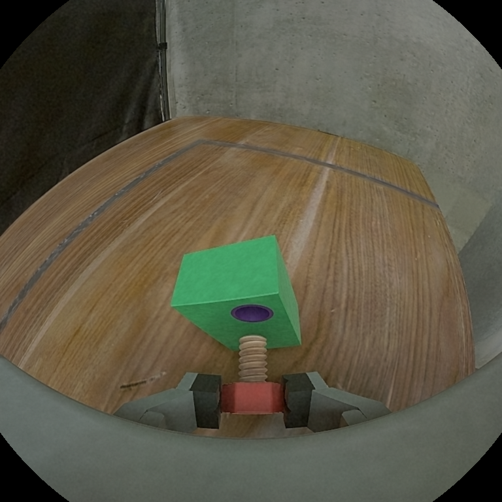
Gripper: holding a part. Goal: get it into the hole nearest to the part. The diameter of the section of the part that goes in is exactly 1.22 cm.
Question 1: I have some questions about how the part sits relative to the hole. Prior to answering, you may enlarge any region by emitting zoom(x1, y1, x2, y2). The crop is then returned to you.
zoom(160, 270, 340, 450)
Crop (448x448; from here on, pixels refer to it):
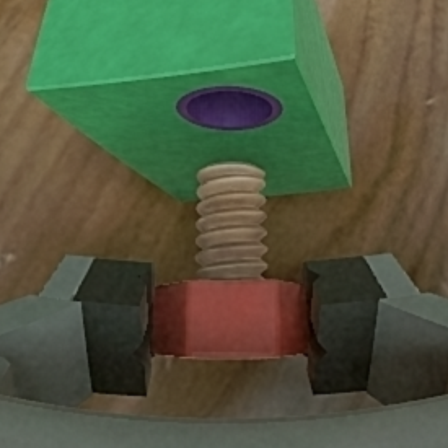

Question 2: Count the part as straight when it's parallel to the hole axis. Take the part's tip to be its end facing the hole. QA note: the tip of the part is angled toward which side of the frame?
Left

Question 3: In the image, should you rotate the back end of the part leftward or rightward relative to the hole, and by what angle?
Leftward, 1.5°

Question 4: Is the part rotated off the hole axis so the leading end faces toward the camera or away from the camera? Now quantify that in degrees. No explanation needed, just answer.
0.0°

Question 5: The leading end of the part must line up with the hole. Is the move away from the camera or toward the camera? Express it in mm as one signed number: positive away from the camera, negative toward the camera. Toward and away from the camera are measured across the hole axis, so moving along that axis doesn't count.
-10.0

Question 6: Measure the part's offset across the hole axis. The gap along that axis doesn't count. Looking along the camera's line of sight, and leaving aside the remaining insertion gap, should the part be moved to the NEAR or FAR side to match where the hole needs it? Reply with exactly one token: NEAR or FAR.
NEAR
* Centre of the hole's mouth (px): [229, 110]
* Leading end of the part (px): [231, 170]
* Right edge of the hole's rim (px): [272, 110]
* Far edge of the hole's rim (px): [229, 126]
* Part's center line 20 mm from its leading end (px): [231, 279]
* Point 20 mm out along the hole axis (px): [226, 225]
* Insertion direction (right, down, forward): [0.02, -0.75, 0.67]

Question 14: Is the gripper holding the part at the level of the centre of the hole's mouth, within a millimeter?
No
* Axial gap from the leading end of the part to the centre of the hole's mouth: 7.4 mm
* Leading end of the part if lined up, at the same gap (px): [228, 151]
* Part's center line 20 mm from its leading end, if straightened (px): [228, 278]
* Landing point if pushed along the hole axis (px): [231, 132]
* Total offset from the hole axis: 10.0 mm
